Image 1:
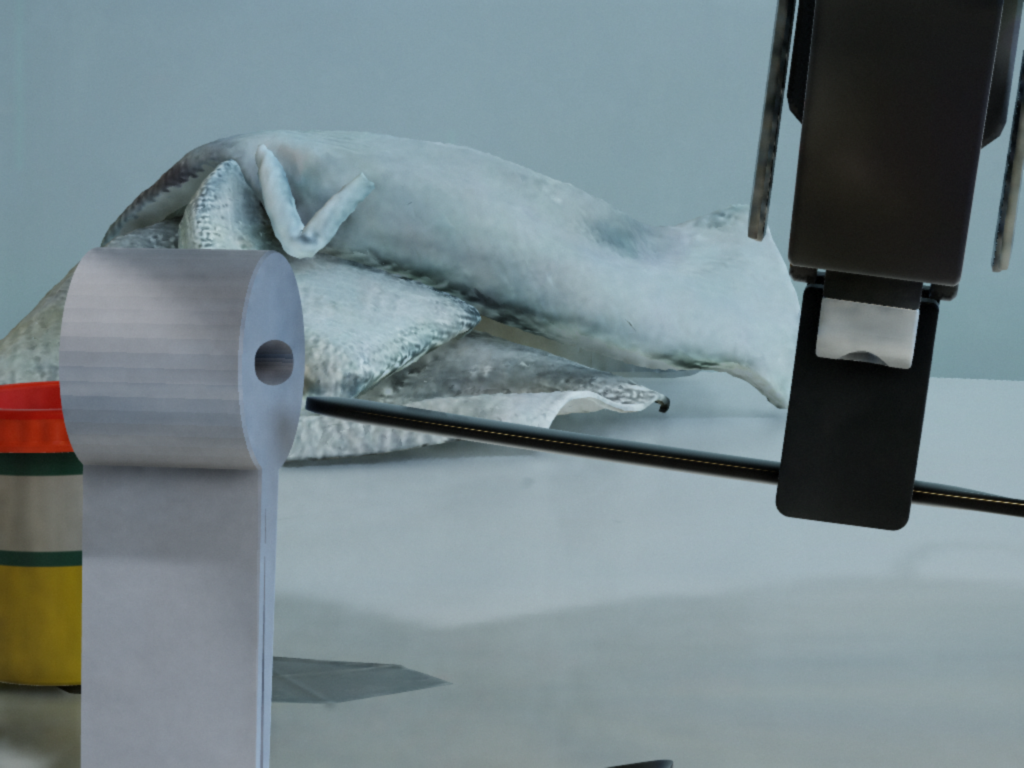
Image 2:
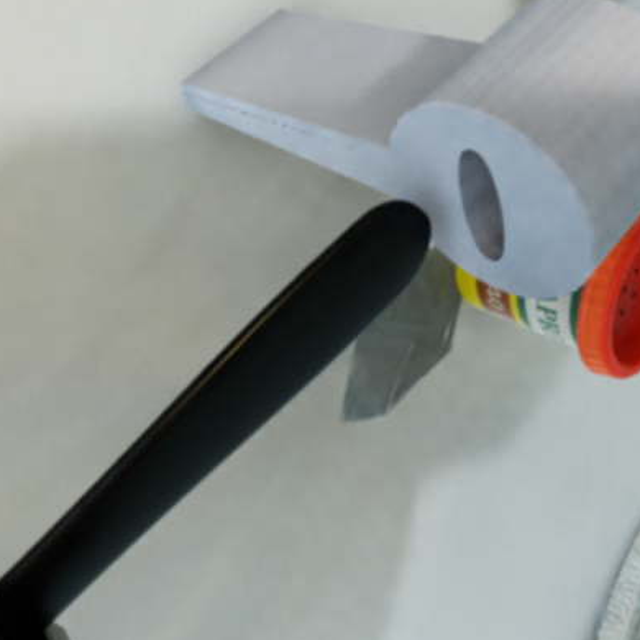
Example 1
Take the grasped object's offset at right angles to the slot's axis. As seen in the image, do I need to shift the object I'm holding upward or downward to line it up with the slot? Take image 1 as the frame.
upward

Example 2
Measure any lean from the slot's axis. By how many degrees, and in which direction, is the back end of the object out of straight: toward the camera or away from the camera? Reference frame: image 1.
6°, away from the camera

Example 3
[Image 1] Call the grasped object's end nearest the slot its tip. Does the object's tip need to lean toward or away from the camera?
It needs to lean away from the camera.

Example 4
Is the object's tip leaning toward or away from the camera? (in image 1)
It's leaning toward the camera.

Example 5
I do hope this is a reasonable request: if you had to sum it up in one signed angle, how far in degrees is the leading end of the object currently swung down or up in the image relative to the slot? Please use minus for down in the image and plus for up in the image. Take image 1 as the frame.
+7°

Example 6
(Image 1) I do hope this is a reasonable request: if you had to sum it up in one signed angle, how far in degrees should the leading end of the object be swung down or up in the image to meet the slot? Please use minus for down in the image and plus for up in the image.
-7°

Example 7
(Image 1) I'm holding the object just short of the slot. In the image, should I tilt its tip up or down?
Down
